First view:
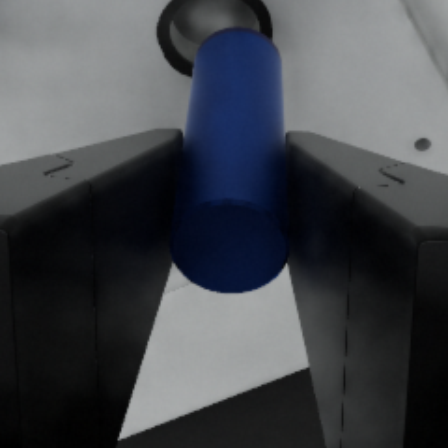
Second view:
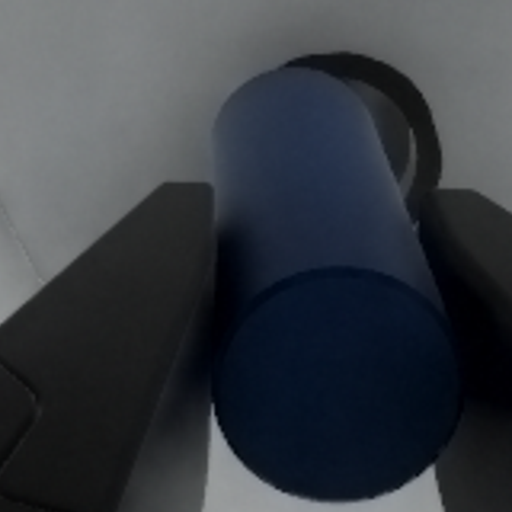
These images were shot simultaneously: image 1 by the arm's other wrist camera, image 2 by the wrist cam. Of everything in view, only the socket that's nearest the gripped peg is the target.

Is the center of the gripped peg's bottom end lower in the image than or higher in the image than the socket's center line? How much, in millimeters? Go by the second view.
3 mm higher
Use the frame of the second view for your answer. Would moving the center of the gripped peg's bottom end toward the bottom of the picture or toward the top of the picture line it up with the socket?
down
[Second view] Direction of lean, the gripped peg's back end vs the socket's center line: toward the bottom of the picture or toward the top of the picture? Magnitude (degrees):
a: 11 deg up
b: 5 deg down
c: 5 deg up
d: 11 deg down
b
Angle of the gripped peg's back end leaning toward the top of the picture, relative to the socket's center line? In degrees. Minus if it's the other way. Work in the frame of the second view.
-5
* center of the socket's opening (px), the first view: (214, 32)
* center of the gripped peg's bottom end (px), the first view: (238, 64)
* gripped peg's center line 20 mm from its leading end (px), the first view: (235, 125)
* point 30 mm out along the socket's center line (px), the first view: (217, 133)
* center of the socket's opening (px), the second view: (332, 159)
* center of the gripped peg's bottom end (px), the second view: (293, 146)
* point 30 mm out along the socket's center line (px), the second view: (343, 246)
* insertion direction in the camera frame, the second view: [0.07, -0.10, 0.99]
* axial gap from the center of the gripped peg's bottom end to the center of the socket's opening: 7 mm
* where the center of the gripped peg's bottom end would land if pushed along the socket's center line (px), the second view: (292, 131)
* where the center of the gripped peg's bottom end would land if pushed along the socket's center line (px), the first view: (236, 44)
